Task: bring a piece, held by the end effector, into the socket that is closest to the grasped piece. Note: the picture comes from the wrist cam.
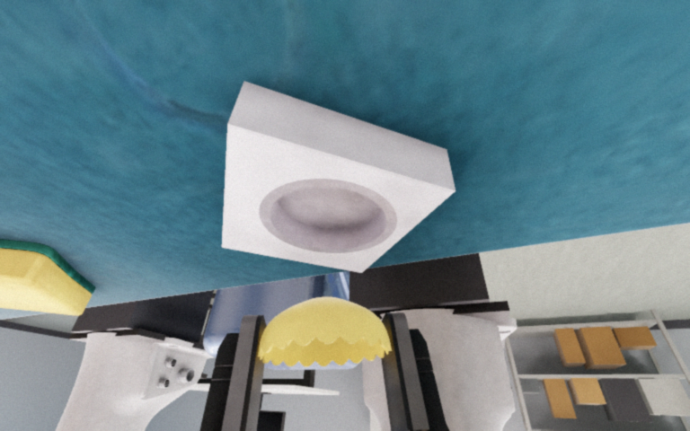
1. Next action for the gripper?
Swing the piece's back end 6° left, pivoting on its leading end. Shift the piece 12.2 mm toward the camera. Then push it straight in.
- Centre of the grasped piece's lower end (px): (324, 303)
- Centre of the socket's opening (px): (328, 223)
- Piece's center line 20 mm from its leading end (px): (325, 357)
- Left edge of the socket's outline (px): (269, 218)
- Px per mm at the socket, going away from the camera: 1.2
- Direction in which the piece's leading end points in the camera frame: [-0.06, -0.83, 0.56]
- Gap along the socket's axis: 30.5 mm
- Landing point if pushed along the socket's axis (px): (329, 237)
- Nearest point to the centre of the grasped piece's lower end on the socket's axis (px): (322, 293)
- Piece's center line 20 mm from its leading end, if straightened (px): (320, 358)
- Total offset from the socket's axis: 12.3 mm
